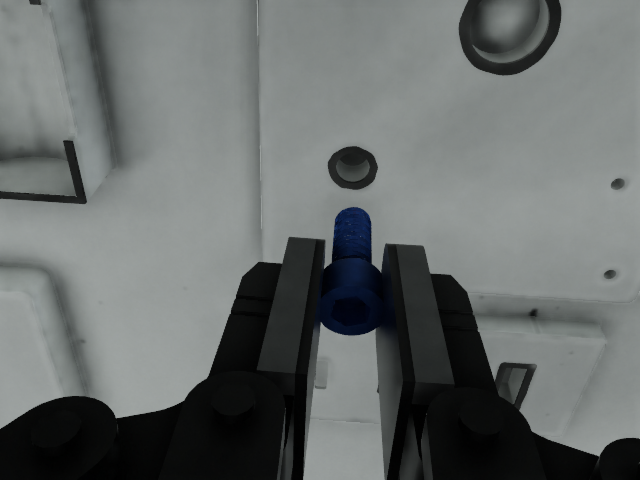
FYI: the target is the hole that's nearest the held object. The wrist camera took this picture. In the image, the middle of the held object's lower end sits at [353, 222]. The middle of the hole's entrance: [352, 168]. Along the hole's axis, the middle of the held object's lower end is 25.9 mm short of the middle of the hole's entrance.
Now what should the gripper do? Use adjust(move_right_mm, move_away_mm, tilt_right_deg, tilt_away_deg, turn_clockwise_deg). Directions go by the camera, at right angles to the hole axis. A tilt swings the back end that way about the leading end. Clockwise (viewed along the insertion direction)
adjust(-0.2, 0.2, 0, -2, 0)
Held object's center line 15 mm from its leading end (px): [352, 264]
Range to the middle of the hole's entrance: 14.7 cm
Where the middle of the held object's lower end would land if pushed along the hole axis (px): [353, 167]
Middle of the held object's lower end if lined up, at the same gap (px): [352, 222]
